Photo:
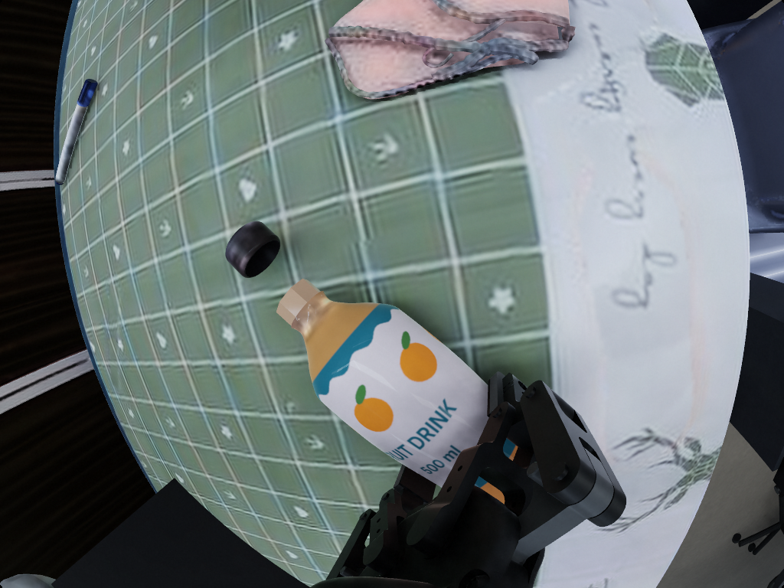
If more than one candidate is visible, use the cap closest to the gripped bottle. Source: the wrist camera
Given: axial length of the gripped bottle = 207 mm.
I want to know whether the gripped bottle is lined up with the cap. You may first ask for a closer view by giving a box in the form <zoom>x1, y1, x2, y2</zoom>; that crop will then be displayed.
<zoom>210, 220, 400, 410</zoom>
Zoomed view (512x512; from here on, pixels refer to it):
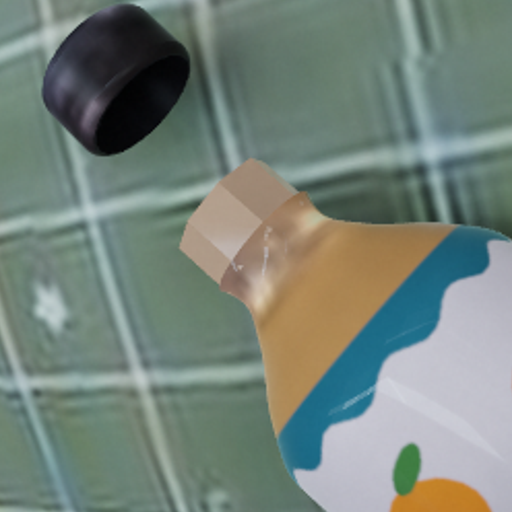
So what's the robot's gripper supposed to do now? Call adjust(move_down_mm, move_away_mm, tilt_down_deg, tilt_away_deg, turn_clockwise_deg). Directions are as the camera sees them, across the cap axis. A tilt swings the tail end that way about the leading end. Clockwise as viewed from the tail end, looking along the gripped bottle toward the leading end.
adjust(-3.7, -0.1, 1, -1, 0)
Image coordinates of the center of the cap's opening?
(143, 104)
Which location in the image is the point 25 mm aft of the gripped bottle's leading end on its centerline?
(314, 286)
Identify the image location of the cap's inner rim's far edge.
(160, 121)
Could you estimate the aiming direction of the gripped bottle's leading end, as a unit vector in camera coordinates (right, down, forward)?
[-0.77, -0.64, 0.05]
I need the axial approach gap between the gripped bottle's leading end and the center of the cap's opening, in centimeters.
2.73
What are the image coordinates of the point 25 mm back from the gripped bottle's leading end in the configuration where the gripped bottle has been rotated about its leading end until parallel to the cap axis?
(312, 287)
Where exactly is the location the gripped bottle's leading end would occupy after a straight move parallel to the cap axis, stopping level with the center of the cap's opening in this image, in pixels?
(131, 118)
